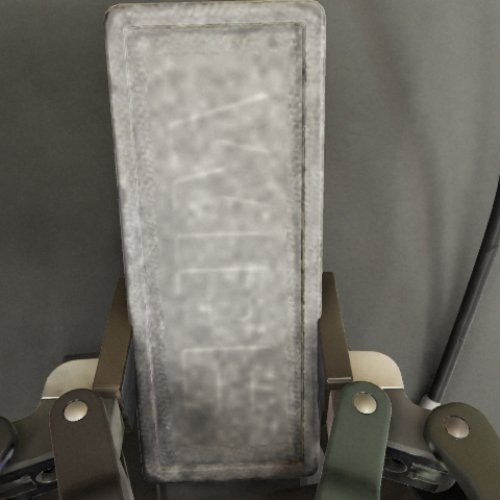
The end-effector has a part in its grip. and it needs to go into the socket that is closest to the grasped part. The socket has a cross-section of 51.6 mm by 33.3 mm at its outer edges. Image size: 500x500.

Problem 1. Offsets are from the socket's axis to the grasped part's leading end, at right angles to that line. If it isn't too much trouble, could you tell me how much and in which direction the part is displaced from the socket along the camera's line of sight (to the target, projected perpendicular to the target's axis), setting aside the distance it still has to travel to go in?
1.5 mm away from the camera

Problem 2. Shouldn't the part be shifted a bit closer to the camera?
Yes

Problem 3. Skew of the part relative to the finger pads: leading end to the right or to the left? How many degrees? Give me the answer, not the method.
0 deg

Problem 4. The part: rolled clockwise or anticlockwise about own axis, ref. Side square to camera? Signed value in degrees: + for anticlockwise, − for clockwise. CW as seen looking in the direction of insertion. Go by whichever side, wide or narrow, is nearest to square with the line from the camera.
-2

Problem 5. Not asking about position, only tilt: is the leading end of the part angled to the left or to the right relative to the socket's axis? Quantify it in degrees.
Right, 1 deg

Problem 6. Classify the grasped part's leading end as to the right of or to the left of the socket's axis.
Left

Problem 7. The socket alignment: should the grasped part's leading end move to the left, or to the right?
Right

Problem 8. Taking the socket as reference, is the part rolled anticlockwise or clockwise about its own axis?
Clockwise

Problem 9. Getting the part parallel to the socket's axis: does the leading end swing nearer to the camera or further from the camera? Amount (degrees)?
Further, 3 deg

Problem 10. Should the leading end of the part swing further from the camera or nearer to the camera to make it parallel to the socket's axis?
Further
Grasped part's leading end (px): x=231, y=449
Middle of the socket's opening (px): x=239, y=456
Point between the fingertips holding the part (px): x=227, y=290
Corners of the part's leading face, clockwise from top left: x=160, y=423, x=303, y=418, x=316, y=481, x=146, y=487
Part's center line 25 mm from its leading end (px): x=229, y=377
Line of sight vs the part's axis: 55 deg
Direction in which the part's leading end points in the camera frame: [0.03, 0.96, 0.26]
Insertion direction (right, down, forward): [0.01, 0.95, 0.32]
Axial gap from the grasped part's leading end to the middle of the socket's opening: 1.4 mm
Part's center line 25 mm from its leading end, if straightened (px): x=230, y=379
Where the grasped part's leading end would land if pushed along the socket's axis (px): x=232, y=453
